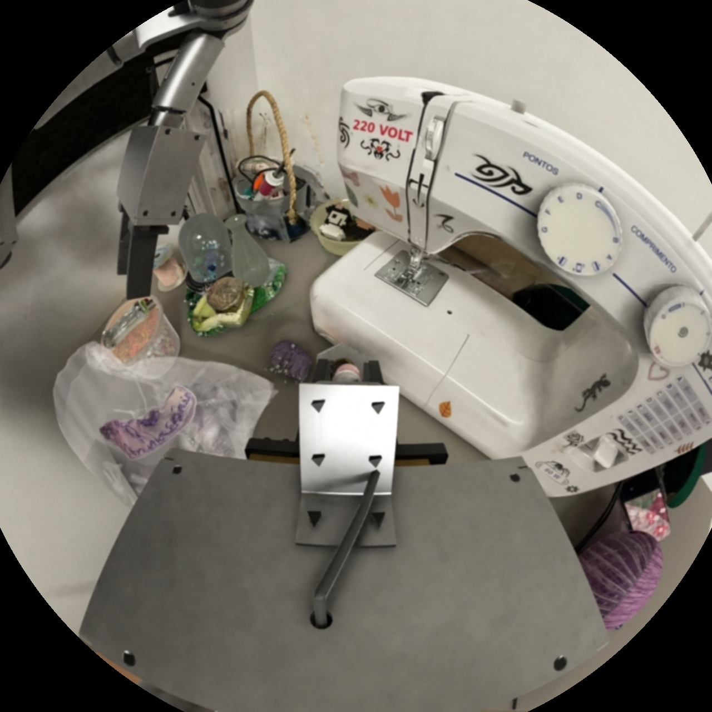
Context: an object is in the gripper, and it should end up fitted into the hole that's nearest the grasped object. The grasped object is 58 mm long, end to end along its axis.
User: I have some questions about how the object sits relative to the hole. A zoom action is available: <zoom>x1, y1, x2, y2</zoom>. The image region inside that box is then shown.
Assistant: <zoom>310, 320, 410, 420</zoom>
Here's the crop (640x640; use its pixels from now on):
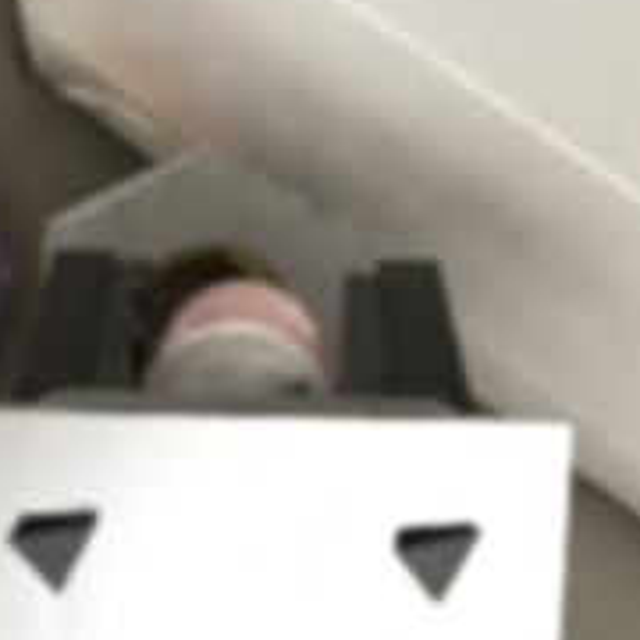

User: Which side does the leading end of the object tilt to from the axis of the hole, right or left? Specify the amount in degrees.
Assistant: Right, 8.3°

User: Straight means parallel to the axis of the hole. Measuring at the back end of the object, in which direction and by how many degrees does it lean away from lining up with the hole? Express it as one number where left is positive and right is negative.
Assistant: +8.3°

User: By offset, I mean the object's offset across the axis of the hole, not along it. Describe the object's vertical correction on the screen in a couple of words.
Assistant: Move it up
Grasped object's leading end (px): [239, 363]
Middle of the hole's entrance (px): [210, 332]
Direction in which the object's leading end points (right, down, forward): [-0.03, -0.04, 1.00]
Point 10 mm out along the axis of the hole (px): [219, 338]

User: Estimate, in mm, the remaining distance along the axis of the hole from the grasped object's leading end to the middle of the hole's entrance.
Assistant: Unclear when looking along the axis: probably 13 to 39 mm. A side view would settle it.
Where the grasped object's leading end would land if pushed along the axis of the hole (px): [210, 342]
